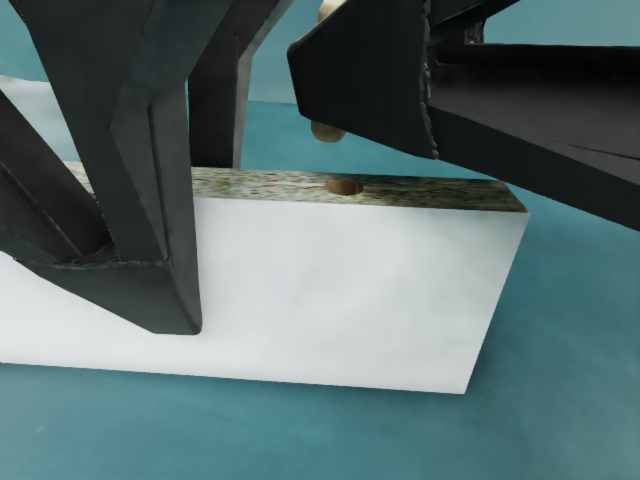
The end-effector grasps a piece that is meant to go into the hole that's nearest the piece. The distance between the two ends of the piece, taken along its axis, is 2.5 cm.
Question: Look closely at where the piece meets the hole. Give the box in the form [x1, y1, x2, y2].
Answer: [150, 0, 470, 320]
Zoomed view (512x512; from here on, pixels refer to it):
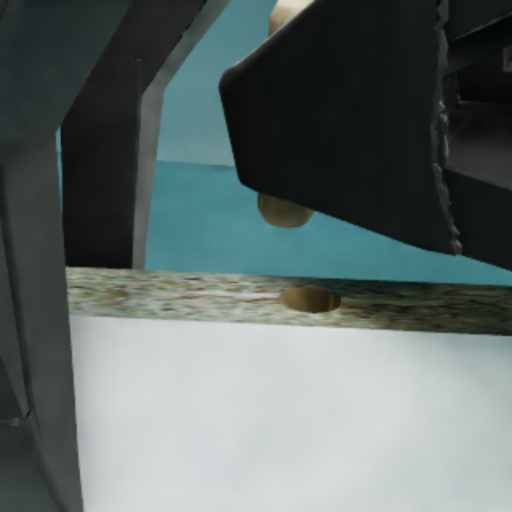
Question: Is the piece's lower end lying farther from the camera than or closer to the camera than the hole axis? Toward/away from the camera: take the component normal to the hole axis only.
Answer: farther
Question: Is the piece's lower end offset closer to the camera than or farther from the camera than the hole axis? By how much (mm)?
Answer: 7.3 mm farther
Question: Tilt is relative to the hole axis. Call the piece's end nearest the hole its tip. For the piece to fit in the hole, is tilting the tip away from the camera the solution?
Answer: No
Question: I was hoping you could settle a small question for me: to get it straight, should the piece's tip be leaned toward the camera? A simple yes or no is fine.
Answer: Yes
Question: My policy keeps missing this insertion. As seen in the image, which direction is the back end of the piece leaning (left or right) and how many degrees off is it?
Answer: Right, 4 degrees
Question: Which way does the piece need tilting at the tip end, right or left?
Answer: Right
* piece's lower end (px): (285, 219)
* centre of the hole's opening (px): (309, 299)
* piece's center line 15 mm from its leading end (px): (296, 99)
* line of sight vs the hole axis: 66°
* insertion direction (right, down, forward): [-0.02, 0.85, 0.53]
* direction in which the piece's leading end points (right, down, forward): [-0.08, 0.75, 0.66]
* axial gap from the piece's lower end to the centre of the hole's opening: 8.2 mm
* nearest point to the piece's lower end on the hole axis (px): (313, 237)
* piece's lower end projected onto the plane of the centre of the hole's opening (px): (283, 277)
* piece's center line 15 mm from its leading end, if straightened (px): (289, 94)
